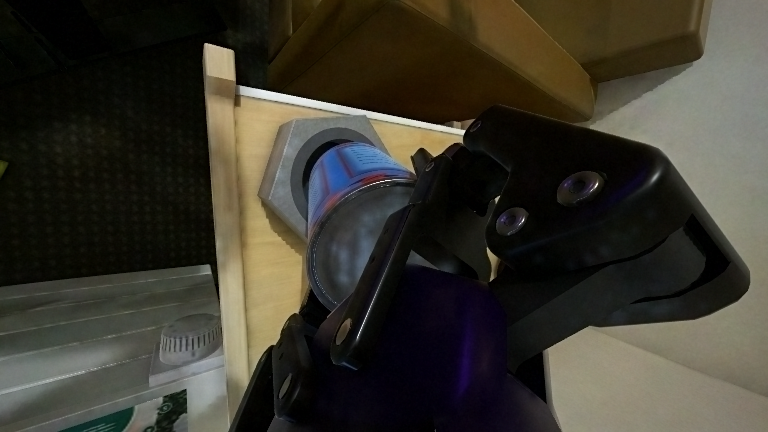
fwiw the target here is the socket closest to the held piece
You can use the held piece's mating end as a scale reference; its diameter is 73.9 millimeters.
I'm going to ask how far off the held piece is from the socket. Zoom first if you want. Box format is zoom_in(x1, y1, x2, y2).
zoom_in(250, 60, 500, 310)
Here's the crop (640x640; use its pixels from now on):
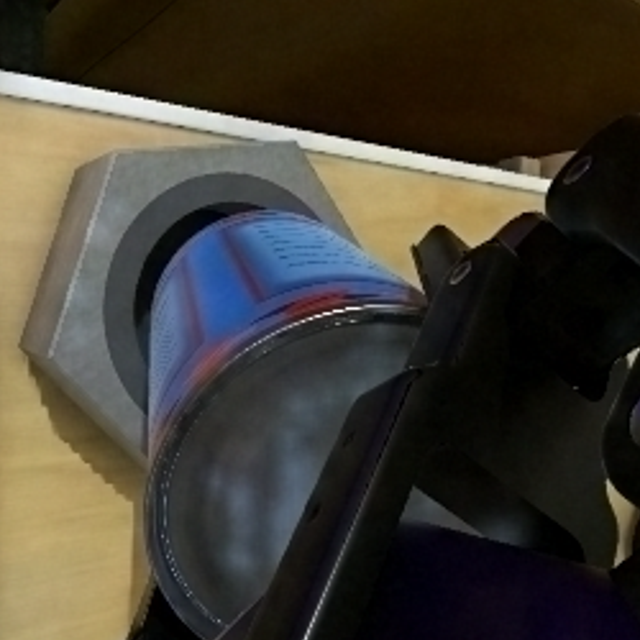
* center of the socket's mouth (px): [242, 315]
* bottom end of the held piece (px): [267, 326]
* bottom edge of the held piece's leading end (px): [253, 427]
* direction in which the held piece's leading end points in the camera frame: [-0.25, -0.39, 0.89]
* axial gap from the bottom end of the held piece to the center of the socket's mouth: 26.1 mm
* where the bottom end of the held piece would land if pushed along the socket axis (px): [231, 322]
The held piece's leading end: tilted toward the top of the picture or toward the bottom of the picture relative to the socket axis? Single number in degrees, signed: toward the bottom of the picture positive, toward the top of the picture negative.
-15
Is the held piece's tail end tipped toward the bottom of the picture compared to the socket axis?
yes
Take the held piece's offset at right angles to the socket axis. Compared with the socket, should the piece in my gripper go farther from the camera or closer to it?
It should go farther from the camera.
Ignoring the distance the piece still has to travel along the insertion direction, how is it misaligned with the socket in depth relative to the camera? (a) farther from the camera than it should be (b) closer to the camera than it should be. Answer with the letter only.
b
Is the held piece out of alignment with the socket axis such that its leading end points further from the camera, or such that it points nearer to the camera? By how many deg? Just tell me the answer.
20° further
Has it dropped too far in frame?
Yes
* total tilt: 25°
